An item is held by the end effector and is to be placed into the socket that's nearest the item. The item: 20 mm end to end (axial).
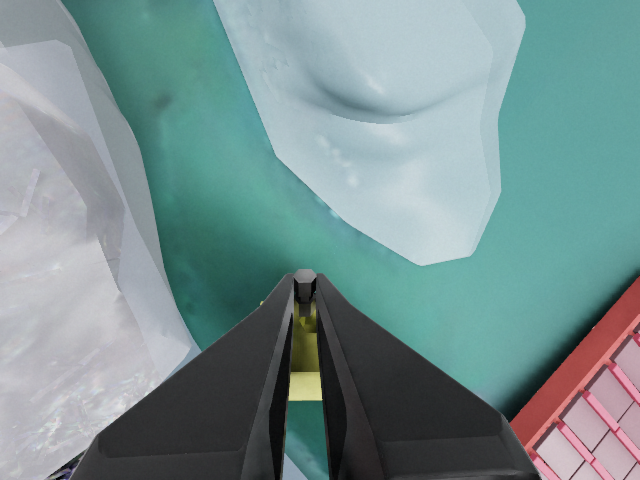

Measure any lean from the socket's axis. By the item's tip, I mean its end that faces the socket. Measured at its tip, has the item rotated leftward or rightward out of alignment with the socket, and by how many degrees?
Rightward, 5°
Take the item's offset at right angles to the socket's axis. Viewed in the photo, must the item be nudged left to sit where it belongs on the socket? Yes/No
No
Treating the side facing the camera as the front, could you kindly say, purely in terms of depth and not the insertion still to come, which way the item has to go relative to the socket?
Toward the front
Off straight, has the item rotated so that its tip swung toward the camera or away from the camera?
Toward the camera
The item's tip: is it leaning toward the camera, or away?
toward
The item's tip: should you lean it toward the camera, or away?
away
